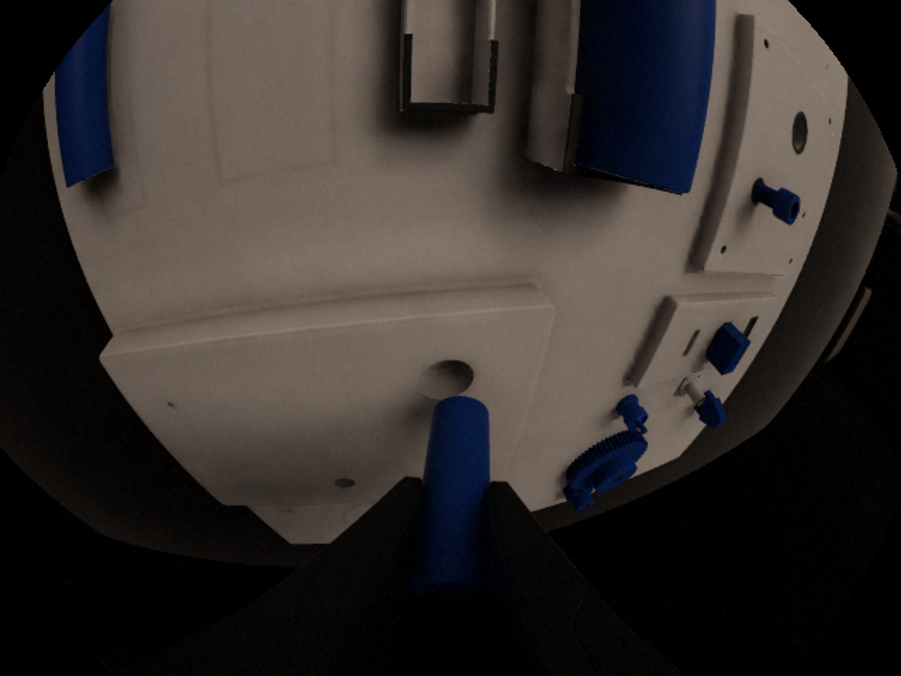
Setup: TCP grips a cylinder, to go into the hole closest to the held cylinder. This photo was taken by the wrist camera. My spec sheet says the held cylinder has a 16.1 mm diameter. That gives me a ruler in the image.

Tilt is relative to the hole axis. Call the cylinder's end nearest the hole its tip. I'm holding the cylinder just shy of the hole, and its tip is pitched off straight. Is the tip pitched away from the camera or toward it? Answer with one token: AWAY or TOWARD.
AWAY
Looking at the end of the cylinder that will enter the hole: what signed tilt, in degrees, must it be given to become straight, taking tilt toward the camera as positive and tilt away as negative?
8.0°
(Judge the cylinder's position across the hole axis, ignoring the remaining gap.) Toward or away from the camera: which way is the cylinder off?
Away from the camera
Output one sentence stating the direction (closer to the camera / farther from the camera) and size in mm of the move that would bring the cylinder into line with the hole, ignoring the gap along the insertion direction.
Move it 2 mm closer to the camera.
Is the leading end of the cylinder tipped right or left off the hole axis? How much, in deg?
14.7° right
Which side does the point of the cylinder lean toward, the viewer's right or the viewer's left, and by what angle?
The viewer's right, 14.7°
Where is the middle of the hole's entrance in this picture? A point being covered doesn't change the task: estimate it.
(446, 380)
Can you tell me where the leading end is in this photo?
(460, 414)
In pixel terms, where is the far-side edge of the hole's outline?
(451, 397)
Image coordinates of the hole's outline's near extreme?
(441, 361)
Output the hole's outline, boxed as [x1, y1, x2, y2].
[419, 360, 473, 399]
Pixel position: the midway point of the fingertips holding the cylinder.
(462, 488)
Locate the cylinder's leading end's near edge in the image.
(456, 394)
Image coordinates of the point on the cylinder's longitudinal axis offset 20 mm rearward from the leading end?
(456, 474)
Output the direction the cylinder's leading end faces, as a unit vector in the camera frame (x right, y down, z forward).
[0.07, -0.56, 0.82]
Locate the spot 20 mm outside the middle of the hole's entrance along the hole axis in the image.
(461, 434)
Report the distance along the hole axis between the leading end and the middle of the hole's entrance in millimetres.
12 mm
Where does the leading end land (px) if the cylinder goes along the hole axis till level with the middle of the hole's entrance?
(451, 384)
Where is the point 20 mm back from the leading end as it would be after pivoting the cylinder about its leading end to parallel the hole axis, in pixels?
(478, 475)
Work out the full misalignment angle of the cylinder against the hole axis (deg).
16.7
